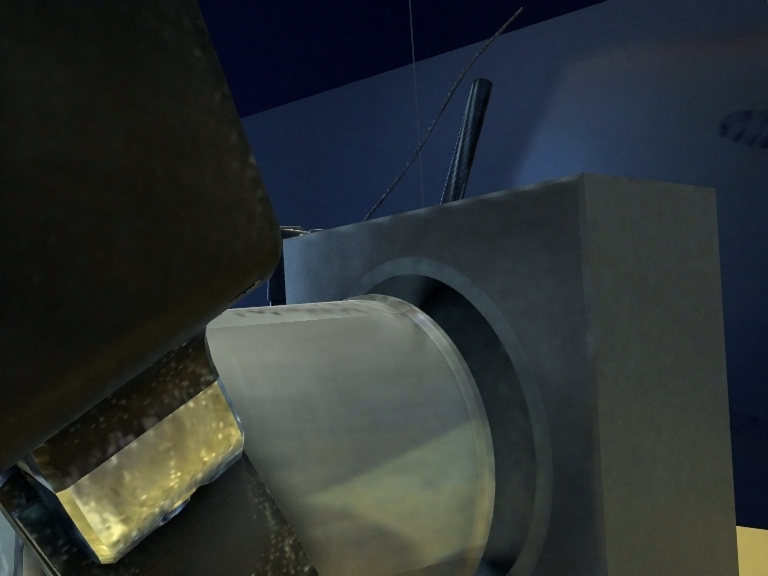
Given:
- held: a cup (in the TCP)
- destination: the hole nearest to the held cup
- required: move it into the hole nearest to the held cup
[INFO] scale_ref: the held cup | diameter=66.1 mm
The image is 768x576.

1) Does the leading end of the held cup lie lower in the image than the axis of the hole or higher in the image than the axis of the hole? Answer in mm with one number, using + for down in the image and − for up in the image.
2.1
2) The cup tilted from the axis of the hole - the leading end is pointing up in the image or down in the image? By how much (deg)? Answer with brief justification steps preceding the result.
Leading end at (372, 451)
20 mm back along its center line: (293, 464)
If it were straight, that would be at (287, 471)
The difference has a component of 5.2 px up in the image
At about 5.43 px/mm, that's 5.2 / 5.43 = 1.0 mm
Its tail end leans asin(1.0 / 20) = 3° that way, so its leading end points down in the image
Final answer: Down, 3°
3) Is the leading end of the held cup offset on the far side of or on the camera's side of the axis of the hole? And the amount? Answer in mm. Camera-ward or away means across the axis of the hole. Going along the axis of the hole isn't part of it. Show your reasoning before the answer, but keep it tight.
Leading end at (372, 451), hole at (413, 431)
Gap along the axis ≈ 8.6 mm
Pushed straight in, it lands at (404, 443)
Its miss has a component of 11.1 px away from the camera
Scale that way ≈ 2.8 px/mm
Offset = 11.1 / 2.8 = 4.0 mm
Final answer: Far side, 4.0 mm
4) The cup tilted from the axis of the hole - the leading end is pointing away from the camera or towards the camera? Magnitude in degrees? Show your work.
If it were straight, the cup would be seen about 56° from end-on
It's seen about 49° from end-on
Its tail end leans 56 - 49 = 7° towards the camera, so its leading end points away from the camera
Final answer: Away, 7°
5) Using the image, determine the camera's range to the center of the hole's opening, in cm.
13.9 cm
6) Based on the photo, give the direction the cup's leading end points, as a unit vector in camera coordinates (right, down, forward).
[0.73, 0.05, 0.68]
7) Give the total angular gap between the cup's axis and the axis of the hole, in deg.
8°
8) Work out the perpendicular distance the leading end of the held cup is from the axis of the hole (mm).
4.5 mm
